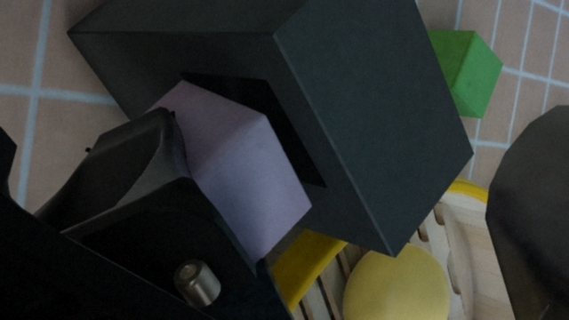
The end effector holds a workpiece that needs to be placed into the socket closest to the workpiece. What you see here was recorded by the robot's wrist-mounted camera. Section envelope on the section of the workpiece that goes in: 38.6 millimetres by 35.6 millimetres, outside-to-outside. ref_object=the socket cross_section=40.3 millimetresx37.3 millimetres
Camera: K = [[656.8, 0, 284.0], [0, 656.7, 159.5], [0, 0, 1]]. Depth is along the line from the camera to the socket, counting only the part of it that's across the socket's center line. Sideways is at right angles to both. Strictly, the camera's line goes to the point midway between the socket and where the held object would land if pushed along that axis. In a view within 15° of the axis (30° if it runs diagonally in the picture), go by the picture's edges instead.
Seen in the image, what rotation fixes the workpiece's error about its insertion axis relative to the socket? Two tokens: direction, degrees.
anticlockwise 8.5

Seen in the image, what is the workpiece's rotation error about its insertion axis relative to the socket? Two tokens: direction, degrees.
clockwise 8.5

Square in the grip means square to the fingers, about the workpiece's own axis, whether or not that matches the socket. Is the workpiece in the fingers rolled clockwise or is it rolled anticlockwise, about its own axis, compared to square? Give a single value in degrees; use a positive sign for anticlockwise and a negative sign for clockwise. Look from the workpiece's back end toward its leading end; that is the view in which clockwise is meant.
-4.8

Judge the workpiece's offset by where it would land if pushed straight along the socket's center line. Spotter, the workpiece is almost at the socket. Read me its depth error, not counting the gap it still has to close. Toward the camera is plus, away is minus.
-2 mm

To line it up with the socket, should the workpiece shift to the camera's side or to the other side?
the camera's side

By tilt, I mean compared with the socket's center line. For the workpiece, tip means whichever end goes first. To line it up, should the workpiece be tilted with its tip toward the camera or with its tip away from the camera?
Tilt it 4.1° with its tip away from the camera.

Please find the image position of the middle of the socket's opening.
[250, 128]

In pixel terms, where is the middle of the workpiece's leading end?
[247, 140]

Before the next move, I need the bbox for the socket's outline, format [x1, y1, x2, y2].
[177, 71, 328, 188]

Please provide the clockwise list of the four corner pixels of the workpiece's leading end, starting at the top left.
[181, 77], [268, 111], [315, 204], [231, 163]

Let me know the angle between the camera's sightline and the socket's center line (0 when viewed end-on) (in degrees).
65.8 degrees

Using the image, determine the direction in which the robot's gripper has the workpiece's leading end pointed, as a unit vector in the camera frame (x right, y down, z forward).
[0.66, -0.67, 0.35]

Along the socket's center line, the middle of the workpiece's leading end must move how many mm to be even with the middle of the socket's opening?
2 mm

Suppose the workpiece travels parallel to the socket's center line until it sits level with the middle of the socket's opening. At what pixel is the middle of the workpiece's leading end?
[252, 135]

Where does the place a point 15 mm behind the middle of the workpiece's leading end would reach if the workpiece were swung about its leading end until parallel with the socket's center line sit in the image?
[212, 176]
